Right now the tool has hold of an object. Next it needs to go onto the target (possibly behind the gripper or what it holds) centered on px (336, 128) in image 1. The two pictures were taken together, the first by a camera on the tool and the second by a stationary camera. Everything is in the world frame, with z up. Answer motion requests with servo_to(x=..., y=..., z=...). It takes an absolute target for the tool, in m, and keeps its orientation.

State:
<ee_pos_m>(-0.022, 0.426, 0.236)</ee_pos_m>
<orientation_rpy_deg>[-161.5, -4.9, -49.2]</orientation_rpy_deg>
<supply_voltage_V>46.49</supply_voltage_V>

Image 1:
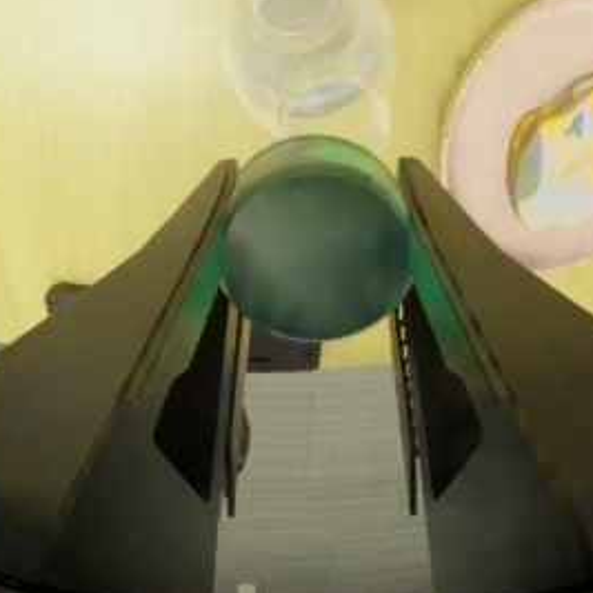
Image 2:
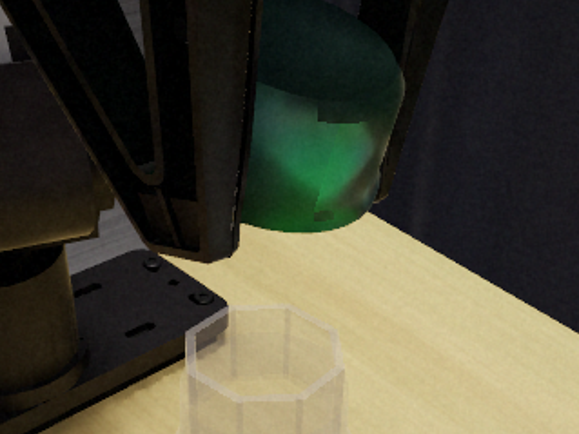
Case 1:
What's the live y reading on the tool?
0.426
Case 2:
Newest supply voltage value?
46.49 V
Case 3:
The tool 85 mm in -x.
servo_to(x=-0.107, y=0.426, z=0.236)
